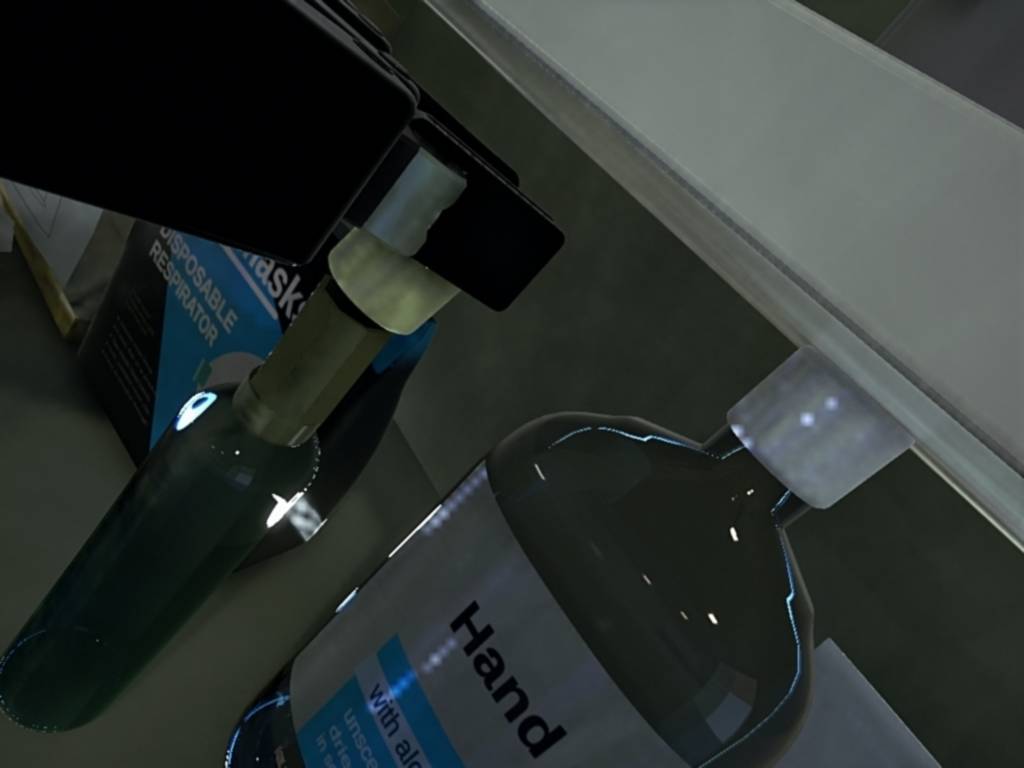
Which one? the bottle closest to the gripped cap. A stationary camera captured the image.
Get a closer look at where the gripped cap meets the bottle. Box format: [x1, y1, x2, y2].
[240, 210, 420, 390]
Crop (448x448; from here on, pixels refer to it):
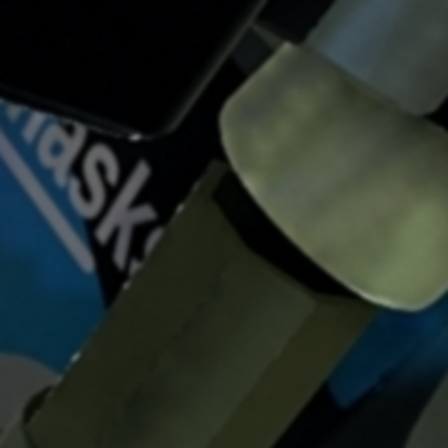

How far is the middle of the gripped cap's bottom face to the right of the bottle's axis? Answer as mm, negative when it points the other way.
0.8

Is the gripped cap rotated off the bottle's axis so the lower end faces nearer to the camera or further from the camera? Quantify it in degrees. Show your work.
If it were straight, the gripped cap would be seen about 68° from end-on
It's seen about 71° from end-on
Its top leans 71 - 68 = 3° further from the camera, so its lower end points nearer to the camera
Final answer: Nearer, 3 deg

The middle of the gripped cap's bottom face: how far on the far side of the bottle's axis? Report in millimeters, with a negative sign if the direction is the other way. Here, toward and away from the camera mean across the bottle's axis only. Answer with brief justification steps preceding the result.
Lower end at [324, 212], bottle at [295, 234]
Gap along the axis ≈ 4.1 mm
Pushed straight on, it lands at [299, 245]
Its miss has a component of 6.7 px nearer to the camera
Scale that way ≈ 4.34 px/mm
Offset = 6.7 / 4.34 = 1.5 mm
Final answer: -1.5

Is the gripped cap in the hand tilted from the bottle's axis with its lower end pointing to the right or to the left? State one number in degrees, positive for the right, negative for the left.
-8

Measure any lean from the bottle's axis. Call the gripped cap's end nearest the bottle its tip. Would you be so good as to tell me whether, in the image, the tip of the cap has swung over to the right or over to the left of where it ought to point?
It has swung 8° over to the left.

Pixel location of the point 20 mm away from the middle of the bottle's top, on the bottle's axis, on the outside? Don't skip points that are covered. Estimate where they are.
[419, 68]

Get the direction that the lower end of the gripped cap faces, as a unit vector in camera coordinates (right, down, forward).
[-0.74, 0.62, 0.26]

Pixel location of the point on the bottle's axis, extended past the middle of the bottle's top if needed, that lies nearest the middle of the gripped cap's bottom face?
[320, 201]
